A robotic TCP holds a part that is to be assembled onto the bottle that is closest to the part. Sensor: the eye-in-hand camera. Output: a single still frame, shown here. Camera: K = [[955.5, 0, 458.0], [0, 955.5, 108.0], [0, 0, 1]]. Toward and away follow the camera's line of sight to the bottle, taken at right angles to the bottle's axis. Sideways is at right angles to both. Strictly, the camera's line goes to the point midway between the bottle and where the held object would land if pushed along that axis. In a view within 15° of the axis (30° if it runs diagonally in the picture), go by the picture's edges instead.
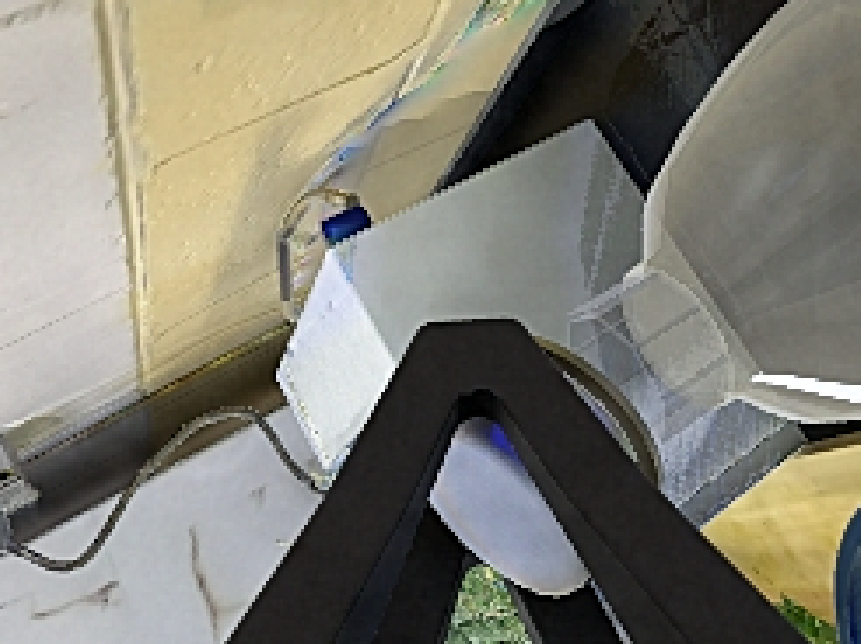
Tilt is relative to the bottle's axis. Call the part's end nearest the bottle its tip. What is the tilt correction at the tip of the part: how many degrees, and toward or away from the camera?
9° toward the camera
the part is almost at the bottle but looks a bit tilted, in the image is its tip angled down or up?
its tip is angled up.
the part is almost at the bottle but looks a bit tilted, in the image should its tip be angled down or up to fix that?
its tip should be angled down.
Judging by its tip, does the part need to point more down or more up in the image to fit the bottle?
down
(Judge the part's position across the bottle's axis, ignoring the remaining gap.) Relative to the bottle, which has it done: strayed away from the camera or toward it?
toward
